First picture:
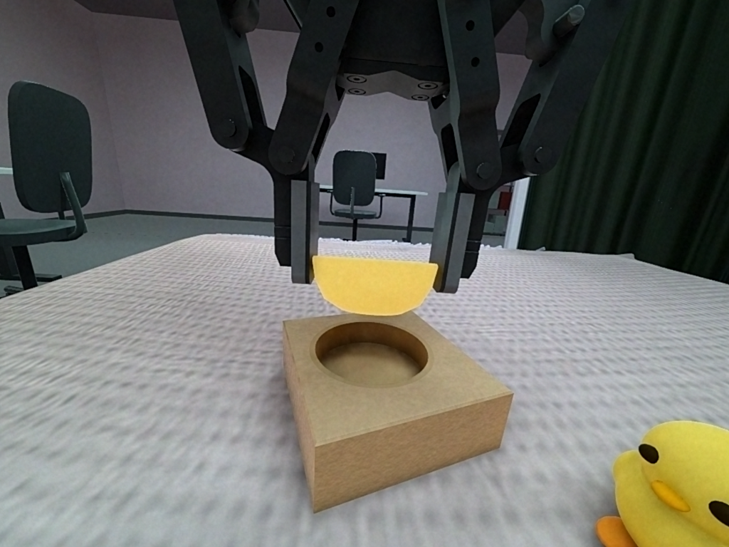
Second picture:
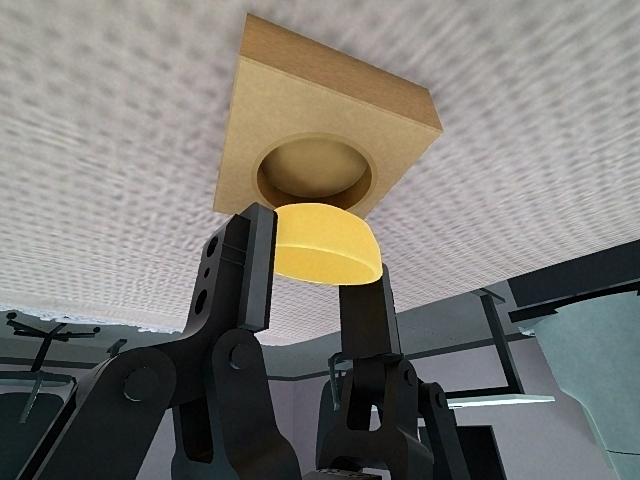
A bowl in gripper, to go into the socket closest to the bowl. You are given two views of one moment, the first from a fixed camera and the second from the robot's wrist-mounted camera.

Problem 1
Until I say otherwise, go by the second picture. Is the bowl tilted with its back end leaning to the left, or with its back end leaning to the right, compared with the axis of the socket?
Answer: left
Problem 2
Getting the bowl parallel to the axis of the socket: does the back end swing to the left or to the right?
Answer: right
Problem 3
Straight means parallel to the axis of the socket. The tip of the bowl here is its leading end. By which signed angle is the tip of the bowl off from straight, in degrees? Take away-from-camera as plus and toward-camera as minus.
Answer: -10.5°
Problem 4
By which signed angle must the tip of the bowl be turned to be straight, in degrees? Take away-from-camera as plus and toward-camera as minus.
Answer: +10.5°
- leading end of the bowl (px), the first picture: (371, 309)
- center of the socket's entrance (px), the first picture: (371, 347)
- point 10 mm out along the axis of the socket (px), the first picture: (373, 326)
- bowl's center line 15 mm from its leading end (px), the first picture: (373, 272)
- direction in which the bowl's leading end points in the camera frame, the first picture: [-0.07, 1.00, 0.04]
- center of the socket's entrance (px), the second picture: (314, 183)
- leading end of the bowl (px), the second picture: (321, 219)
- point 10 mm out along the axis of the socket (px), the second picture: (314, 202)
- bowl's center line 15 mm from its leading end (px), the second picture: (315, 255)
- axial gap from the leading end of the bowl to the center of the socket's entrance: 18 mm
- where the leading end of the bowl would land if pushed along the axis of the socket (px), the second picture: (319, 183)
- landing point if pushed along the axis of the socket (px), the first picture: (368, 349)
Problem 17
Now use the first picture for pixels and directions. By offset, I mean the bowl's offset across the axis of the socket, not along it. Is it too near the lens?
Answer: Yes
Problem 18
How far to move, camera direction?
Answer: 2 mm away from the camera.
